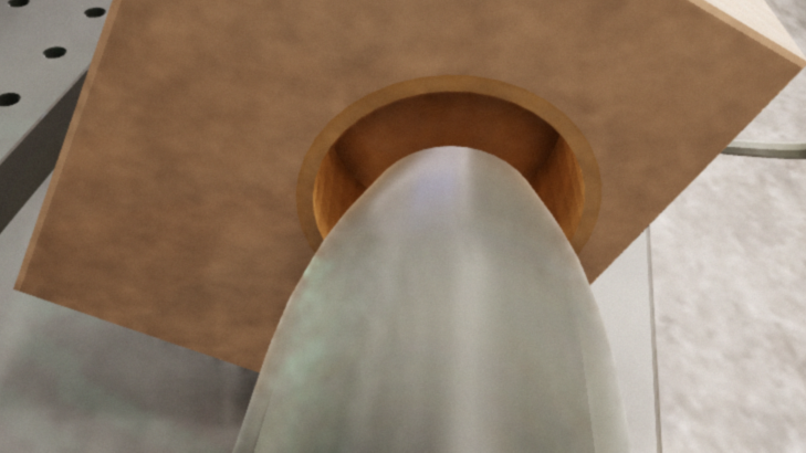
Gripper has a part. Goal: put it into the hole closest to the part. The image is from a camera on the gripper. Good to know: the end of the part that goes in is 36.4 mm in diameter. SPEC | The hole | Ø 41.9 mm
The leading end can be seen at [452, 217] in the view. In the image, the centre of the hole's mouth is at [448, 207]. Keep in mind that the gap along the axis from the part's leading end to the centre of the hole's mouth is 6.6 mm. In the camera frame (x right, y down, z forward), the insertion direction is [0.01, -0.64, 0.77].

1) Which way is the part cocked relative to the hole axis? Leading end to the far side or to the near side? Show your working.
If it were straight, the part would be seen about 40° from end-on
It's seen about 34° from end-on
Its rear end leans 40 - 34 = 6° to the near side, so its leading end points to the far side
Answer: far side

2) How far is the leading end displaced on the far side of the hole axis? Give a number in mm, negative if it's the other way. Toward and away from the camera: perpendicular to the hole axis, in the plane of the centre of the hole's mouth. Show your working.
Leading end at [452, 217], hole at [448, 207]
Gap along the axis ≈ 6.6 mm
Pushed straight in, it lands at [451, 188]
Its miss has a component of 18.9 px to the near side
Scale that way ≈ 5.07 px/mm
Offset = 18.9 / 5.07 = 3.7 mm
Answer: -3.7

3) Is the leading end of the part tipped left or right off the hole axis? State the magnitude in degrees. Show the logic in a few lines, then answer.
Leading end at [452, 217]
30 mm back along its center line: [442, 360]
If it were straight, that would be at [460, 381]
The difference has a component of 17.0 px left
At about 8.59 px/mm, that's 17.0 / 8.59 = 2.0 mm
Its rear end leans asin(2.0 / 30) = 4° that way, so its leading end points right
Answer: right, 4°

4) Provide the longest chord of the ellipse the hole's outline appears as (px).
271 px

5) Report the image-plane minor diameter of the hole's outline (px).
209 px

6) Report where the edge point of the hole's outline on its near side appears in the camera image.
[443, 91]

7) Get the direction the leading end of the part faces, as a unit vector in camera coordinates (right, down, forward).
[0.08, -0.55, 0.83]

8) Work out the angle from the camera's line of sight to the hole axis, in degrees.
40°

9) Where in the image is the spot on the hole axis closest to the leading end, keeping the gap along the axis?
[449, 236]
